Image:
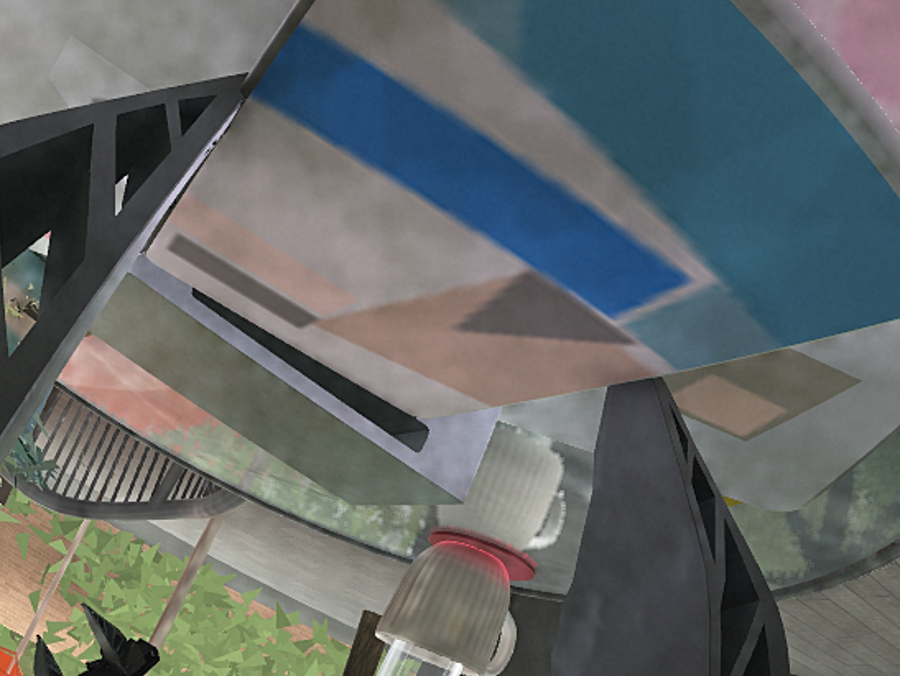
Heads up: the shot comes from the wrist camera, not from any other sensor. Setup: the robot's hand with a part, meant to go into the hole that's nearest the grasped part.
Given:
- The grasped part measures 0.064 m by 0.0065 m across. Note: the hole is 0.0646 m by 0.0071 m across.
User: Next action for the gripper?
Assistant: Tilt the part's back end 5° further from the camera, pivoting on its leading end. Roll it 4° clockwise, as seen from its back end. Move the part 9 mm toward the bottom of the picture and 13 mm further from the camera. Then guide it straight in.
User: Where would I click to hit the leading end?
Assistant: (291, 329)
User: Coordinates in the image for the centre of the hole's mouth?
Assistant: (317, 366)
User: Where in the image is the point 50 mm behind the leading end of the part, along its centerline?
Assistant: (429, 257)
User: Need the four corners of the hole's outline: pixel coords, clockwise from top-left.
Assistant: (205, 267), (431, 429), (419, 455), (188, 293)
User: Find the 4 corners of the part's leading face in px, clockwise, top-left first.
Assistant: (157, 229), (427, 391), (415, 420), (140, 258)
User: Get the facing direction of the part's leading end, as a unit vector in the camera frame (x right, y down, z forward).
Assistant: [-0.36, 0.24, 0.90]
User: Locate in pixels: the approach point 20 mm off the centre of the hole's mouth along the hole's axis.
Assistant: (365, 350)
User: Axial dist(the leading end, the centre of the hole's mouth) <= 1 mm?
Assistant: no
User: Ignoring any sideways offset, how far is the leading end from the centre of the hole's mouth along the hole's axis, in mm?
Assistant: 19 mm
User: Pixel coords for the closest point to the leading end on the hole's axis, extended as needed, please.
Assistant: (362, 351)
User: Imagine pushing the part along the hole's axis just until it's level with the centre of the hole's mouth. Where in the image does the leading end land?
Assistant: (252, 347)
